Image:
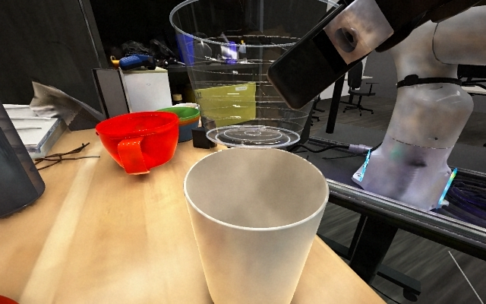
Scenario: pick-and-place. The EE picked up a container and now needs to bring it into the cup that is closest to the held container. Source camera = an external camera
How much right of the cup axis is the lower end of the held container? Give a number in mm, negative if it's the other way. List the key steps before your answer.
Lower end at (252, 138), cup at (254, 175)
Gap along the axis ≈ 24.8 mm
Pushed straight in, it lands at (251, 168)
Its miss has a component of 2.8 px left
Scale that way ≈ 1.38 px/mm
Offset = 2.8 / 1.38 = 2.0 mm
Final answer: -2.0

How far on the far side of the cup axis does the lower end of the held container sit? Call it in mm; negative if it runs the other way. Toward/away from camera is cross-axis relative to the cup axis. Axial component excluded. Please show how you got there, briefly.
Lower end at (252, 138), cup at (254, 175)
Gap along the axis ≈ 24.8 mm
Pushed straight in, it lands at (251, 168)
Its miss has a component of 6.2 px away from the camera
Scale that way ≈ 0.73 px/mm
Offset = 6.2 / 0.73 = 8.5 mm
Final answer: 8.5

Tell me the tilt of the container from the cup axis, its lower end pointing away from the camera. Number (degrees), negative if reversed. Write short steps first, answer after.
If it were straight, the container would be seen about 68° from end-on
It's seen about 76° from end-on
Its rear end leans 76 - 68 = 8° away from the camera, so its lower end points towards the camera
Final answer: -8
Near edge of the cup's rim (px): (253, 228)
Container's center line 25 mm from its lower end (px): (254, 100)
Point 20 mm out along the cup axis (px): (255, 149)
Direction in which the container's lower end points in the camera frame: [-0.01, 0.95, 0.30]
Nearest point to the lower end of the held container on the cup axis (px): (255, 143)
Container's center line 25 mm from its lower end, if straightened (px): (253, 101)
